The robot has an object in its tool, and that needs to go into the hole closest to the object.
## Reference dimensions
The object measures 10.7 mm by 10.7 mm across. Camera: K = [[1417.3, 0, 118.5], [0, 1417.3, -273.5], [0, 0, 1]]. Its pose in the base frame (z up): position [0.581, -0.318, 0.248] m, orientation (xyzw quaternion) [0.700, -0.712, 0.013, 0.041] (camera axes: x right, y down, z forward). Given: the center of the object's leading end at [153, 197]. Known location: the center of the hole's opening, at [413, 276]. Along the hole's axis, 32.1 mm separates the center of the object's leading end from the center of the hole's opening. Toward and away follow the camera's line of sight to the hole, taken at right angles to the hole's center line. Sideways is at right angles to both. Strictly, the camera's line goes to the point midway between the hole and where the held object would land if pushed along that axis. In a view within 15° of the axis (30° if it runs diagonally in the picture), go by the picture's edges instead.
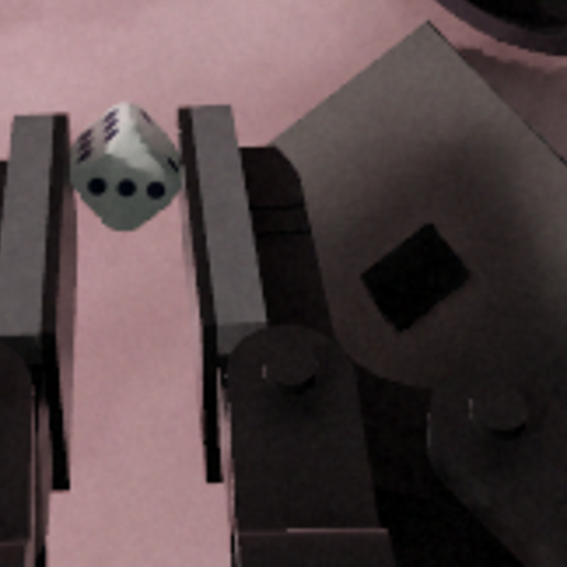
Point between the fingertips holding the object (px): [126, 207]
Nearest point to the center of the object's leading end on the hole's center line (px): [285, 112]

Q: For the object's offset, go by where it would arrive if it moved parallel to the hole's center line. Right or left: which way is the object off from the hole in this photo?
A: It's off to the left.

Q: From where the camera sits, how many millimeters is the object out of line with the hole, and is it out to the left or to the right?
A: 19.0 mm, to the left

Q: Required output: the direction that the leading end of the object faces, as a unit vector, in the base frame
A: [-0.77, -0.63, -0.07]

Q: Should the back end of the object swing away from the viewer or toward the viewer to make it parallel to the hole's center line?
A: Toward

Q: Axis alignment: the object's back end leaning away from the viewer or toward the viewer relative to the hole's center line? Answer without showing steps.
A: Away
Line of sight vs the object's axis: 67°
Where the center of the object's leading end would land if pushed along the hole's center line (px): [287, 354]
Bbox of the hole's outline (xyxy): [357, 220, 472, 336]

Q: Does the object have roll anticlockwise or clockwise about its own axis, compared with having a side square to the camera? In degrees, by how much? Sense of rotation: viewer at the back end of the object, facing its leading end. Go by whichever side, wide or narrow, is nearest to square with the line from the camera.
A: 18° clockwise
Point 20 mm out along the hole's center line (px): [335, 176]
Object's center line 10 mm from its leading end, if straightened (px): [107, 144]

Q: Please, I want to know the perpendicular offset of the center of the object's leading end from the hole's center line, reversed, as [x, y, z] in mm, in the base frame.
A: [10.8, -16.2, 2.9]
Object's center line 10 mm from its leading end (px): [101, 139]

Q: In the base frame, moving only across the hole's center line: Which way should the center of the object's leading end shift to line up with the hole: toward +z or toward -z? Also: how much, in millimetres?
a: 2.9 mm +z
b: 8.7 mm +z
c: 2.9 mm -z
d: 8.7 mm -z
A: a
